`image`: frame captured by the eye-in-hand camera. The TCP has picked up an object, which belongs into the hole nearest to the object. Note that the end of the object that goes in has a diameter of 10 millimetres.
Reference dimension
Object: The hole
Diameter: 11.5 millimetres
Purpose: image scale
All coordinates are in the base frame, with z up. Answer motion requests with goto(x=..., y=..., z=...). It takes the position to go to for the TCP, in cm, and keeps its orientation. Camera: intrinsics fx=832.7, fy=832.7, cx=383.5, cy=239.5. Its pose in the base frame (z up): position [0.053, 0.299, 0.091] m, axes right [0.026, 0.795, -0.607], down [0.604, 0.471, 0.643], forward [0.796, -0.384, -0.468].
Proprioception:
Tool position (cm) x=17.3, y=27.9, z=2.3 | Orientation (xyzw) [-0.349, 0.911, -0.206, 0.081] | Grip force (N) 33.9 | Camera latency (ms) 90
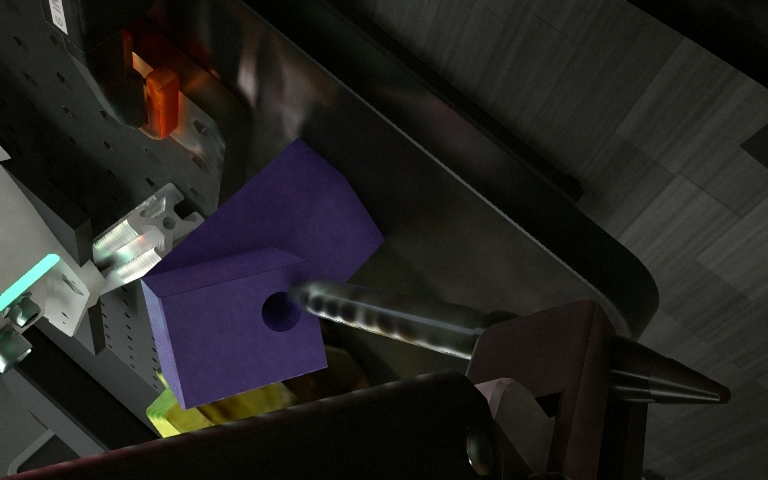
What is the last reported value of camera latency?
90 ms
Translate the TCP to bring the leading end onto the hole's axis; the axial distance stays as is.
goto(x=17.6, y=27.9, z=3.0)
